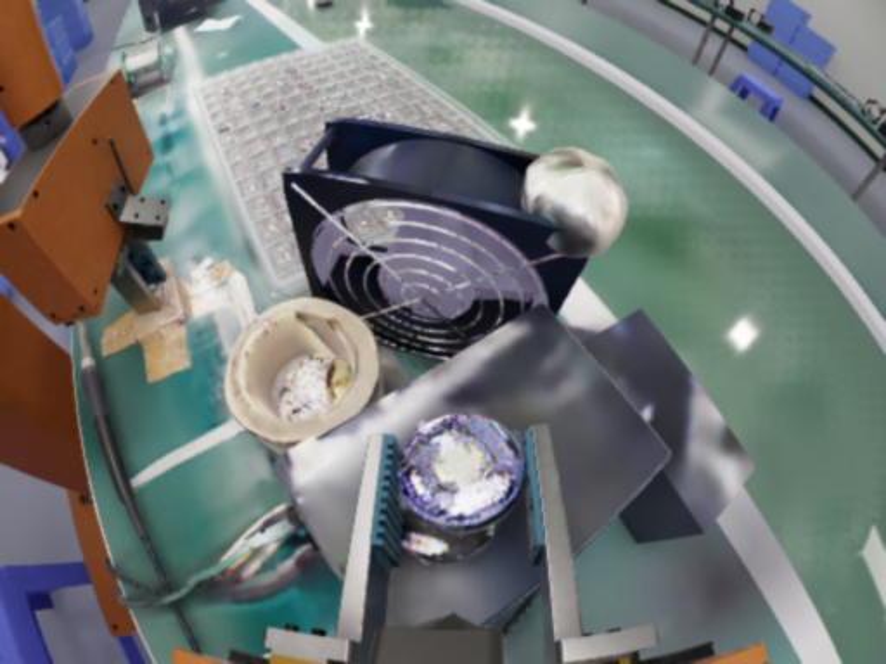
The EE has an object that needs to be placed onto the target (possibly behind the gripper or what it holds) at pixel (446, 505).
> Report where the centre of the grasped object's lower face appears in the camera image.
(462, 475)
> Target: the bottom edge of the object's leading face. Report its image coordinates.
(462, 534)
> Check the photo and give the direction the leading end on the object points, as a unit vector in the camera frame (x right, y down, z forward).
[0.12, 0.65, 0.75]
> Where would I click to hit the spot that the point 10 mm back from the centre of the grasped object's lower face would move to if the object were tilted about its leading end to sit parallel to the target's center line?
(466, 470)
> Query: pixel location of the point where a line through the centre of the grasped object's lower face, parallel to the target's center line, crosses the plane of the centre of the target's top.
(459, 479)
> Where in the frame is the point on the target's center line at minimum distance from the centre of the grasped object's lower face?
(448, 502)
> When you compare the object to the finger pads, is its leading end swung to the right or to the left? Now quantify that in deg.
0°
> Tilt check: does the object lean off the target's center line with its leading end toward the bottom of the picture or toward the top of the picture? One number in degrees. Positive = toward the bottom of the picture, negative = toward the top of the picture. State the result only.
11
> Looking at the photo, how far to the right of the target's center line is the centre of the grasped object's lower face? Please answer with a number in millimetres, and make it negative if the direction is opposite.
5.1
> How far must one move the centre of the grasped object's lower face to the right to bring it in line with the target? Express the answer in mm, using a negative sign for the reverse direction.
-5.1
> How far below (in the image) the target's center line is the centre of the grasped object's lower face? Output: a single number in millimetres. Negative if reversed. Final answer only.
-10.2
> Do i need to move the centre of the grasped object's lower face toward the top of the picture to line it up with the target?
No
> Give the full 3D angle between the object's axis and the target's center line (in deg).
16°
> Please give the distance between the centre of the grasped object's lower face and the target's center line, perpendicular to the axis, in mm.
11.4 mm
